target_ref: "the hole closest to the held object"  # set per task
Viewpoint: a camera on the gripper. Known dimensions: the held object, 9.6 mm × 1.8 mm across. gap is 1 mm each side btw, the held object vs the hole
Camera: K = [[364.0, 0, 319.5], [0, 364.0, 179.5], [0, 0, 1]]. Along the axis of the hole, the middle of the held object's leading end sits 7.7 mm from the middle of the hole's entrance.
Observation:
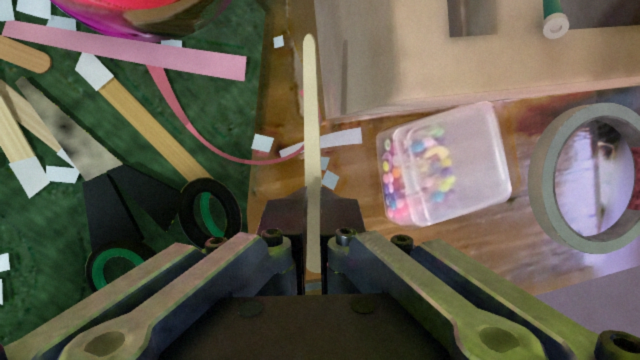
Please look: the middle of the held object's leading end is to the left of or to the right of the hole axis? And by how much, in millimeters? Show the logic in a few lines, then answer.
Leading end at (316, 271), hole at (316, 286)
Gap along the axis ≈ 7.7 mm
Pushed straight in, it lands at (316, 282)
Its miss has a component of 0.3 px to the left
Scale that way ≈ 1.98 px/mm
Offset = 0.3 / 1.98 = 0.2 mm
=> Left, 0.2 mm

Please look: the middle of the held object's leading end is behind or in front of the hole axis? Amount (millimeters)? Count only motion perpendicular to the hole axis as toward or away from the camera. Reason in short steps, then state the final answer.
Leading end at (316, 271), hole at (316, 286)
Gap along the axis ≈ 7.7 mm
Pushed straight in, it lands at (316, 282)
Its miss has a component of 3.9 px away from the viewer
Scale that way ≈ 1.59 px/mm
Offset = 3.9 / 1.59 = 2.5 mm
=> Behind, 2.5 mm

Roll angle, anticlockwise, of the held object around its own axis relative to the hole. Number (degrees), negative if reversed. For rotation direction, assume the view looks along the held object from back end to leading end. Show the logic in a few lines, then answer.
Across its leading end, its midline runs from (308, 271) to (323, 272)
Matched to the hole, that would run from (308, 272) to (323, 270)
So it's rolled about 19° clockwise
=> -19

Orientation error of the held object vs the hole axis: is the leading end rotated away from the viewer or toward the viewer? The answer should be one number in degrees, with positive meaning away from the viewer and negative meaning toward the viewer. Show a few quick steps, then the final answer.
Leading end at (316, 271)
50 mm back along its center line: (313, 186)
If it were straight, that would be at (315, 190)
The difference has a component of 3.8 px away from the viewer
At about 1.4 px/mm, that's 3.8 / 1.4 = 2.7 mm
Its back end leans asin(2.7 / 50) = 3° that way, so its leading end points toward the viewer
=> -3

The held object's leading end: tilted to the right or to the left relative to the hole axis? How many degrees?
Right, 1°

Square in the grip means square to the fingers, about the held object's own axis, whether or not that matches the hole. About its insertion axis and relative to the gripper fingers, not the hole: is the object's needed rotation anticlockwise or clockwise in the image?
anticlockwise

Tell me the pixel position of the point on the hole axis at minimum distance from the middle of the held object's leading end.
(316, 275)

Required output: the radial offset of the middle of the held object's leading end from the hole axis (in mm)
2.4 mm

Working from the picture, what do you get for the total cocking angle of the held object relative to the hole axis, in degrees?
3°
